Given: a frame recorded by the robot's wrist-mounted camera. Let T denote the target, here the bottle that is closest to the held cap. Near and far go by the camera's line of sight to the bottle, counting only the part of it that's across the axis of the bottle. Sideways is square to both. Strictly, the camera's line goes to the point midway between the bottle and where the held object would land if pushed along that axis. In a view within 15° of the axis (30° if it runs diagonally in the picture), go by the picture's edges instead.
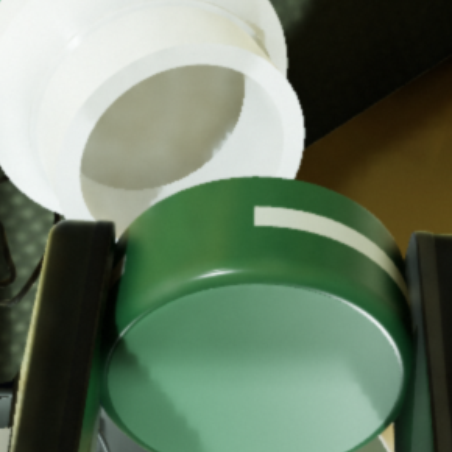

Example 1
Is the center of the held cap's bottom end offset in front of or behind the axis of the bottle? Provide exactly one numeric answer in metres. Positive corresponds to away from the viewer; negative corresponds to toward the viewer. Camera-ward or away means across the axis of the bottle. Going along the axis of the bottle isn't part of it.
0.0028
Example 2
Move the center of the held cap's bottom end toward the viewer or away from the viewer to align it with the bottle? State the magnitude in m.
Toward, 0.0028 m
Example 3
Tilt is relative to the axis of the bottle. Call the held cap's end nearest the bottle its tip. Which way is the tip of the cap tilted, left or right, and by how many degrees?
Right, 23 degrees
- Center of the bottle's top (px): (185, 159)
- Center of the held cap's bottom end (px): (256, 288)
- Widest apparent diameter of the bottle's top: 261 px
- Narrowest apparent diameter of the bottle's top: 207 px
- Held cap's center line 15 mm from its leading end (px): (255, 384)
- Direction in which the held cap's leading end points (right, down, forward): [-0.05, -0.57, 0.82]
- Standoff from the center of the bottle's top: 0.0282 m
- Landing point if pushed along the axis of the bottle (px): (189, 175)
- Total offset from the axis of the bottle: 0.0029 m
